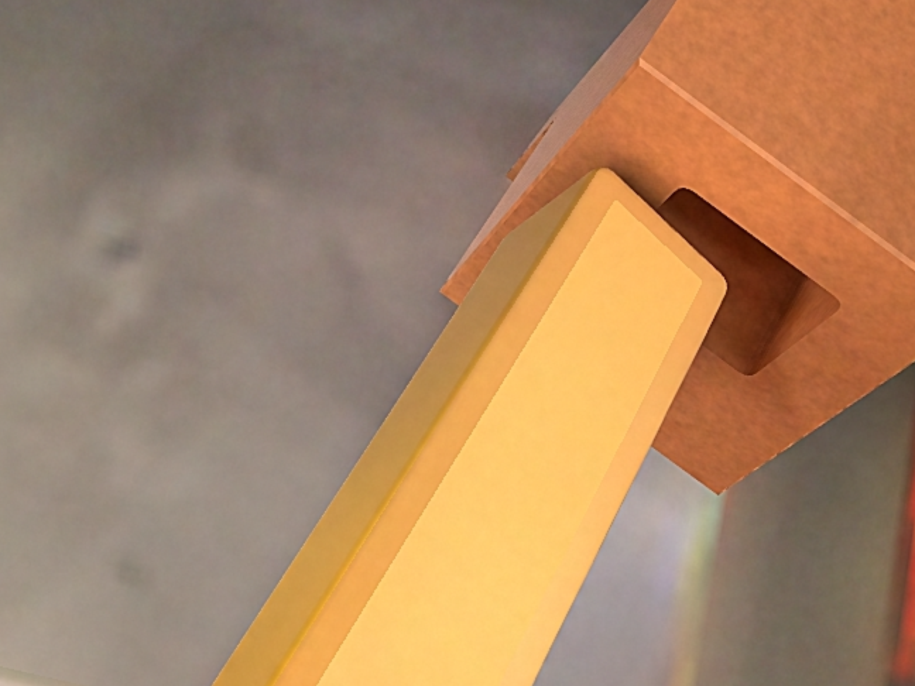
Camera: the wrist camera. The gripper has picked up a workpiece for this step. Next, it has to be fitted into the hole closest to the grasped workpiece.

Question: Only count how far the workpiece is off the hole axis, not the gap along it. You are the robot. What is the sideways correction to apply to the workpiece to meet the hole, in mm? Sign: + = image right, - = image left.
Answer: +14.0 mm

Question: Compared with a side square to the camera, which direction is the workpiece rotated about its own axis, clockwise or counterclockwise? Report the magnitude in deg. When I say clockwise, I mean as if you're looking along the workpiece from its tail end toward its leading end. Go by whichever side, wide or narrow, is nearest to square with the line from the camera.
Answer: 19° clockwise

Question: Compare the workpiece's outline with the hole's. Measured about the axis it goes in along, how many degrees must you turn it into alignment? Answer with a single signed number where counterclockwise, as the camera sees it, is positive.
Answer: +9 degrees

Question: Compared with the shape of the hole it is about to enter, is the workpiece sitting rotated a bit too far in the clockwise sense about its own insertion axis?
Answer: Yes

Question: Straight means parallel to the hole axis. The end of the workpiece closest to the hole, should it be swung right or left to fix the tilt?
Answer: It should be swung right.

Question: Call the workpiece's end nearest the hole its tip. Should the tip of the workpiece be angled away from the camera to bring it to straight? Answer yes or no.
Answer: no

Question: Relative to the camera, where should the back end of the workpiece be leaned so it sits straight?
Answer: Away from the camera

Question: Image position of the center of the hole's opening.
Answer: (717, 285)

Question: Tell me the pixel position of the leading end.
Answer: (617, 254)

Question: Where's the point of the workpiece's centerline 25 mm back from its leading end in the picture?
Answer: (547, 376)

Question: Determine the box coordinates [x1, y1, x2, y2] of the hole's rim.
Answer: [597, 183, 846, 379]

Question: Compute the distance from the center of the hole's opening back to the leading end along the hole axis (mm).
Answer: 3.7

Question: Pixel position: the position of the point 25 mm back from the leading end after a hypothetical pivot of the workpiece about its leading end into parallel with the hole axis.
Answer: (538, 381)

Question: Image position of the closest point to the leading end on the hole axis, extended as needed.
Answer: (706, 303)

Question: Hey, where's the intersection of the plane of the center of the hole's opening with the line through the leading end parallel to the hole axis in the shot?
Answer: (628, 236)
